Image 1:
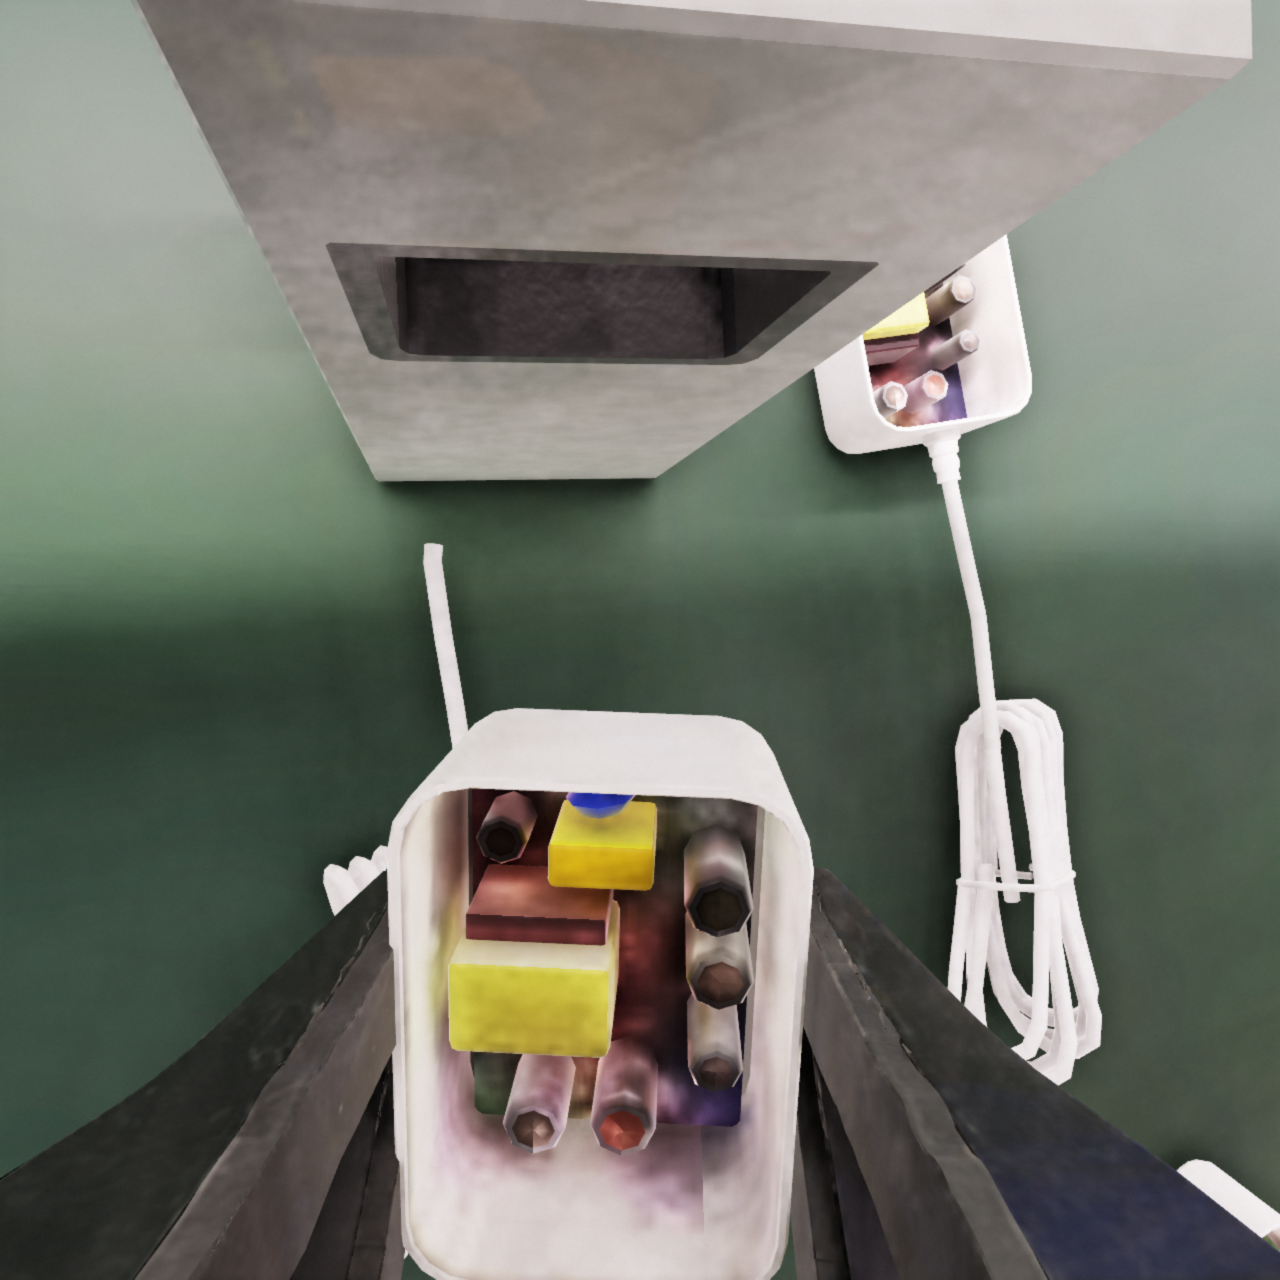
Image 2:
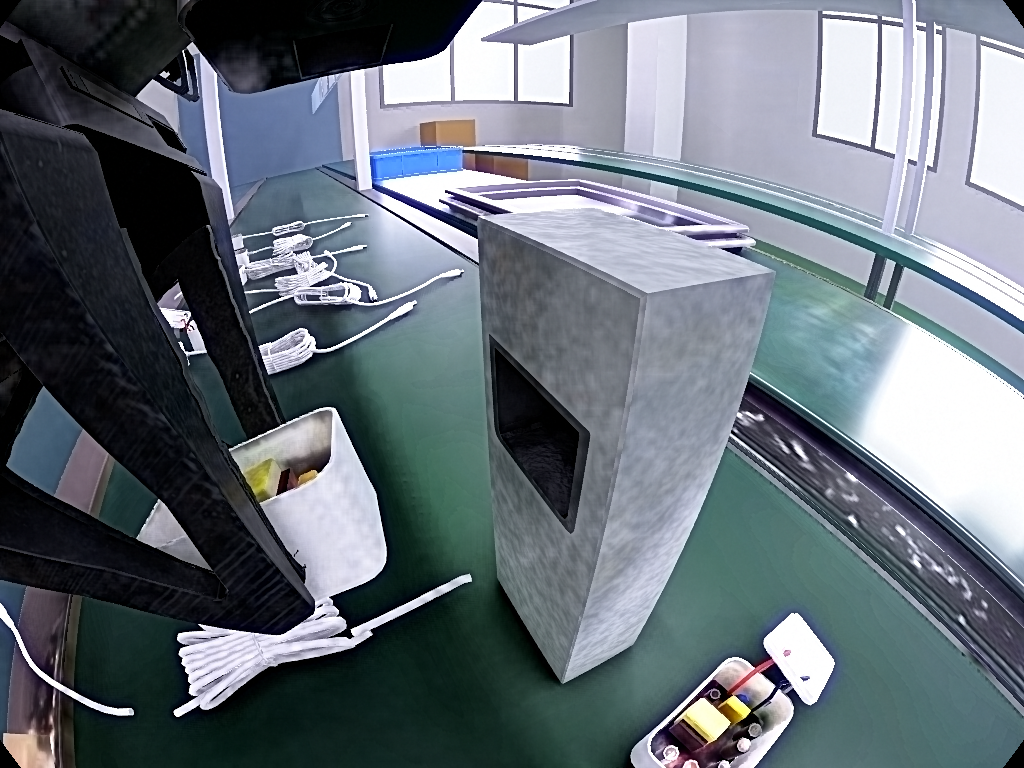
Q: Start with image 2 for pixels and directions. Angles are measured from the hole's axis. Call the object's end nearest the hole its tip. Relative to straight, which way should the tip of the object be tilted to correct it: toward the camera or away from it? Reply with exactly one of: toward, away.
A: away
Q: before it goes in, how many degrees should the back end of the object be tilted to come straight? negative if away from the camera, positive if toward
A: +8.6°
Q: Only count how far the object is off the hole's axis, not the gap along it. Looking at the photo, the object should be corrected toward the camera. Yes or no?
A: No
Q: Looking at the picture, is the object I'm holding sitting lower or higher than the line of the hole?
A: higher
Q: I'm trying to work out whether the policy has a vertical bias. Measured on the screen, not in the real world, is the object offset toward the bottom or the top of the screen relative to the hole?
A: Top
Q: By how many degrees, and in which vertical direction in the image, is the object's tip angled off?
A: 6.4° up
